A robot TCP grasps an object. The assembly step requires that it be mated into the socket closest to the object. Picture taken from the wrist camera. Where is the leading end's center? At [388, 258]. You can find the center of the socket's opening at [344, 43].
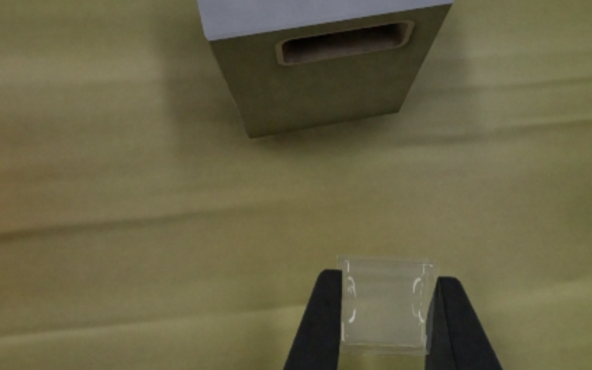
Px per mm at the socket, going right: 6.1
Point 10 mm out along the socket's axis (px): [357, 103]
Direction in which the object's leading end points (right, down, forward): [0.06, -0.99, -0.14]
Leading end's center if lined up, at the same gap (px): [390, 257]
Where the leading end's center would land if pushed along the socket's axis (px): [342, 45]

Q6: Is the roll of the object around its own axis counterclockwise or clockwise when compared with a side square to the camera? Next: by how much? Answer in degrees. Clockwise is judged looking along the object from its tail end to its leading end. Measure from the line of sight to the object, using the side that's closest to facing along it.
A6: Clockwise, 5°

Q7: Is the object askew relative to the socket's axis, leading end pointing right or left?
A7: Right

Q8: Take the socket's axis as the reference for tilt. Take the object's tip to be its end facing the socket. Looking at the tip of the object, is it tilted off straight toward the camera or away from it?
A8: Toward

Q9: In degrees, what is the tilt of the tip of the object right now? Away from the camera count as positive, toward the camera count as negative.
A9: -8°

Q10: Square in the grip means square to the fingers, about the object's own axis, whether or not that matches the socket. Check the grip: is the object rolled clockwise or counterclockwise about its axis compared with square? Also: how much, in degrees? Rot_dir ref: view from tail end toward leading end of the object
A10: 0°

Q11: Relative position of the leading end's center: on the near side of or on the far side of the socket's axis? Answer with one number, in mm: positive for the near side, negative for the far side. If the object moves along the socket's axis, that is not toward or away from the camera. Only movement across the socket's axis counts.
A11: -0.8

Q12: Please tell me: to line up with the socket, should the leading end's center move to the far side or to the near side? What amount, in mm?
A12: Near side, 0.8 mm

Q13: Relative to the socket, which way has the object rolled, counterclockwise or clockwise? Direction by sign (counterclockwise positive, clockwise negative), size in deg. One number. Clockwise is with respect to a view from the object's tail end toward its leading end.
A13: +3
